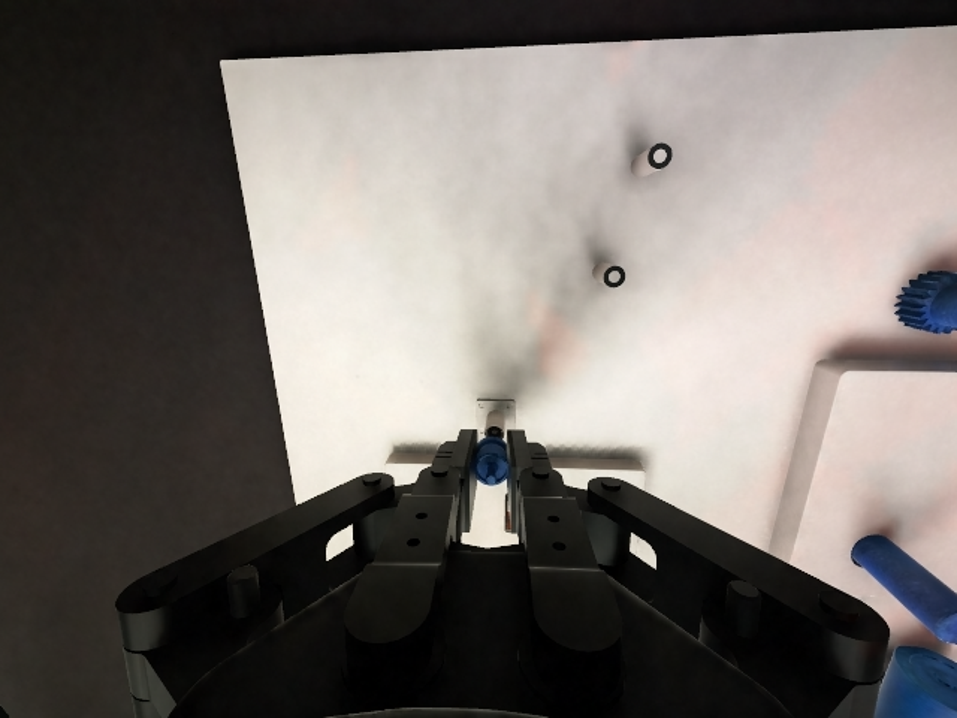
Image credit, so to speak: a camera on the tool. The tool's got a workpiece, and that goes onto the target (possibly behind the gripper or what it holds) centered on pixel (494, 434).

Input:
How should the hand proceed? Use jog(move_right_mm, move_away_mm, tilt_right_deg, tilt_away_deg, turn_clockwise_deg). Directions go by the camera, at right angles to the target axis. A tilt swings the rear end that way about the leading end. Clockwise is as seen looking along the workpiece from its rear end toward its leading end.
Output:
jog(0.4, -6.8, -1, 4, 0)

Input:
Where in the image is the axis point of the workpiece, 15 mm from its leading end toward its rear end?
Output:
(491, 469)

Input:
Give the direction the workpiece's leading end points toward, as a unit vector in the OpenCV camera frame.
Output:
[0.05, -0.23, 0.97]

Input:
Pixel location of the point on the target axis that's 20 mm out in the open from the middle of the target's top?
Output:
(492, 460)

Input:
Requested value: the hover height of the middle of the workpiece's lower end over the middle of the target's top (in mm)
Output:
1.7 mm

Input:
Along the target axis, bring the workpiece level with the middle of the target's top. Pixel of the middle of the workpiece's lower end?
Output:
(492, 449)

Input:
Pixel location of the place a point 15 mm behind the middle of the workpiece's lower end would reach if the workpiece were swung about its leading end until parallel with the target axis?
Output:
(490, 472)
